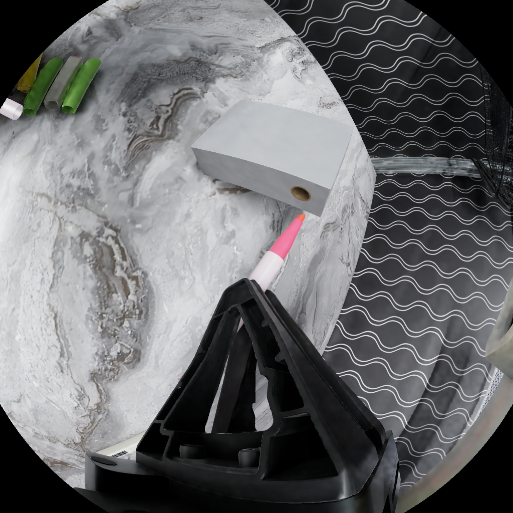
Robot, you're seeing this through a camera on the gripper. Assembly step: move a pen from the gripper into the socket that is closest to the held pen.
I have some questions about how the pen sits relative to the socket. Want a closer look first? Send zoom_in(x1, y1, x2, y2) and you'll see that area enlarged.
zoom_in(260, 160, 370, 270)
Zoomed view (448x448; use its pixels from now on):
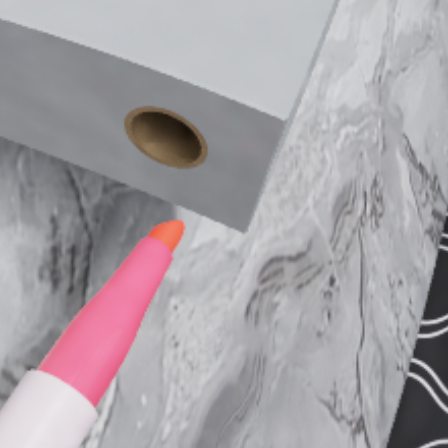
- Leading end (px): [174, 220]
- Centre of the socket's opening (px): [165, 138]
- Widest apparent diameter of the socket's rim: 76 px
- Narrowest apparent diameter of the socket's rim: 44 px
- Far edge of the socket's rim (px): [157, 157]
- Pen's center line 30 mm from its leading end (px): [49, 413]
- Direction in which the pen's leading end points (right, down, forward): [0.55, -0.80, 0.22]
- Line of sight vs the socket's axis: 54.3 degrees
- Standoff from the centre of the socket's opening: 13.1 mm
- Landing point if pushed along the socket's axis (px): [209, 146]
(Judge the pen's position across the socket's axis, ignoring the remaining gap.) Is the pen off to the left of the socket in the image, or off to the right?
It's off to the right.
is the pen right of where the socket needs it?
yes
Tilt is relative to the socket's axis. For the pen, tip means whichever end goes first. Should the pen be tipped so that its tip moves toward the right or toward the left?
Its tip should move toward the left.
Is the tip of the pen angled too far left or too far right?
Too far right
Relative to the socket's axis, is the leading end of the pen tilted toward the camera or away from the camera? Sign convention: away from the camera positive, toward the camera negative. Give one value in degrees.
-0.9
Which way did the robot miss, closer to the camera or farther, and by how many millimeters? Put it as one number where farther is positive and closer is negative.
-2.9 mm
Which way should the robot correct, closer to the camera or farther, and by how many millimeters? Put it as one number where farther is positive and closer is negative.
+2.9 mm
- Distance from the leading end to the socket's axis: 6.5 mm
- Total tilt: 5.9 degrees
